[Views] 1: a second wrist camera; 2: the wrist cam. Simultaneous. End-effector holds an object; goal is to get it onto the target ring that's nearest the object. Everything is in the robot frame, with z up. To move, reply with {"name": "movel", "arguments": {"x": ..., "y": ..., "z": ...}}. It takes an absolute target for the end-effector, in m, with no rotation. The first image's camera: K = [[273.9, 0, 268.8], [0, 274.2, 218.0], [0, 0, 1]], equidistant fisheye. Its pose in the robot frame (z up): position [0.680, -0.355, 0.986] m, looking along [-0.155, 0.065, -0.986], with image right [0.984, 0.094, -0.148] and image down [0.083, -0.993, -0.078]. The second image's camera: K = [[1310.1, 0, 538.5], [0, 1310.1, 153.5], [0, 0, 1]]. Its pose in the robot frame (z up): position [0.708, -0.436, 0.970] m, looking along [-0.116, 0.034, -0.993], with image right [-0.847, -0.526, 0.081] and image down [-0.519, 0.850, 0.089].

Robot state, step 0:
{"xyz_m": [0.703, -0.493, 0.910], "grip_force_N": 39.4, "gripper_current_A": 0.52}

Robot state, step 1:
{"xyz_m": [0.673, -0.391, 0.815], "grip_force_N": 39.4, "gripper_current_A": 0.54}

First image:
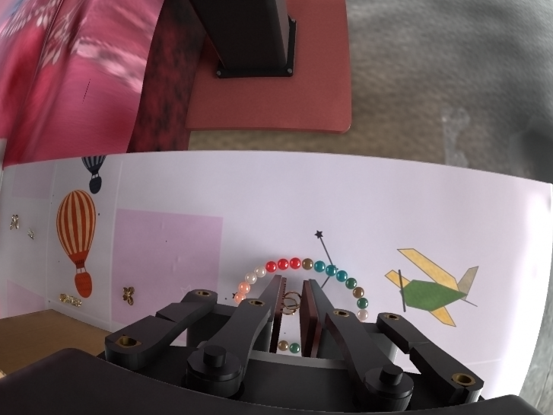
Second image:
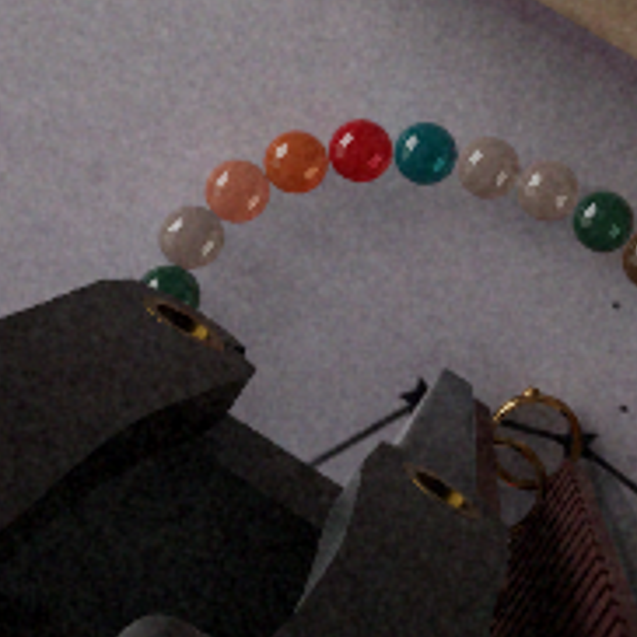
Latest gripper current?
0.54 A

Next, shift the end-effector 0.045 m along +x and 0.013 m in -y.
{"name": "movel", "arguments": {"x": 0.718, "y": -0.404, "z": 0.815}}
